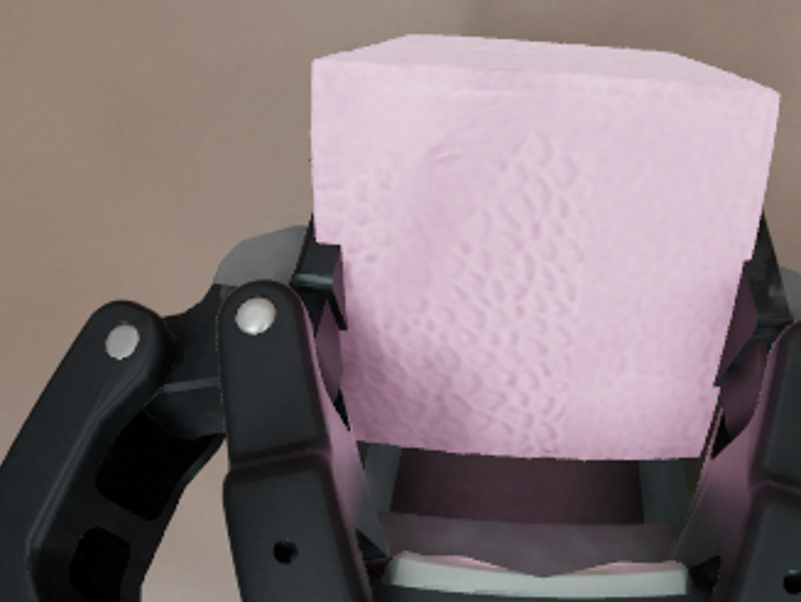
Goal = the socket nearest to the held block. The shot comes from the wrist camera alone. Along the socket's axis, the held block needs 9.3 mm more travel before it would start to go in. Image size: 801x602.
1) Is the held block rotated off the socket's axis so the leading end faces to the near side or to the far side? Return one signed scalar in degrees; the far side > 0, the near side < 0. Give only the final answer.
-16
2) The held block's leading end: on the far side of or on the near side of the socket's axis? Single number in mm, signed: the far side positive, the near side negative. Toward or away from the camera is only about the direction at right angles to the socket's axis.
+1.4
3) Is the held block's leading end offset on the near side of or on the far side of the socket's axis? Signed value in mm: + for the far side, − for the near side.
+1.4
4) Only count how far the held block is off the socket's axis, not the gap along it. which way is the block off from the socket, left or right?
left
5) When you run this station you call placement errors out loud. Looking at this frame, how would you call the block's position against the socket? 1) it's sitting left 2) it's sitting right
1
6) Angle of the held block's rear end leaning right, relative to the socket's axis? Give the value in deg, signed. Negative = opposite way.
-2
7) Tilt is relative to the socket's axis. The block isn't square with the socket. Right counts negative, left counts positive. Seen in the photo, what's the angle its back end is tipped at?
2°
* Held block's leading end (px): (521, 356)
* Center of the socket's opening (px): (530, 389)
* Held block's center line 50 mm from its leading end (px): (538, 111)
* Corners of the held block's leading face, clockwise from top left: (404, 278), (642, 293), (701, 461), (333, 441)
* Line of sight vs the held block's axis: 56°
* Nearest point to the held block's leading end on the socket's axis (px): (533, 362)
